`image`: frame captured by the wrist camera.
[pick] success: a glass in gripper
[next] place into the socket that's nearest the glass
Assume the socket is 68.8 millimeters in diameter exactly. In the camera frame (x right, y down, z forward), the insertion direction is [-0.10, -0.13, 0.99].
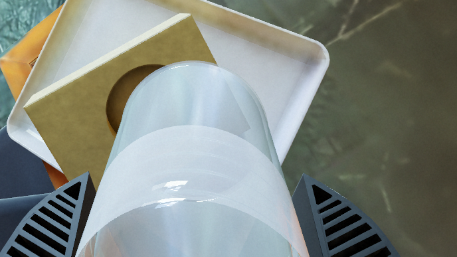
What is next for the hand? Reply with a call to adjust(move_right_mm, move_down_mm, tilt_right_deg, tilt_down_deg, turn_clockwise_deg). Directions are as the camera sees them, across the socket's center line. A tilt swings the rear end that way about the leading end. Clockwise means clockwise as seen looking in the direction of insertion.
adjust(-4.6, 16.4, 13, -1, 0)
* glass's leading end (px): (193, 132)
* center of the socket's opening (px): (152, 110)
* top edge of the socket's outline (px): (152, 64)
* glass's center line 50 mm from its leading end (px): (192, 173)
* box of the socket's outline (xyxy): [105, 64, 198, 155]
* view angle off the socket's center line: 15 deg
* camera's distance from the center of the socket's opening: 31.8 cm
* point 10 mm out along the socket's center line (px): (154, 113)
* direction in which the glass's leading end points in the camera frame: [0.12, -0.14, 0.98]
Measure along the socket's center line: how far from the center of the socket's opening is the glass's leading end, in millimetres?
Hard to tell at this size: about 87 to 120 mm. A closer look would help.
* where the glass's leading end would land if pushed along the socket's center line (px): (159, 88)
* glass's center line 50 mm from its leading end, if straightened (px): (224, 171)
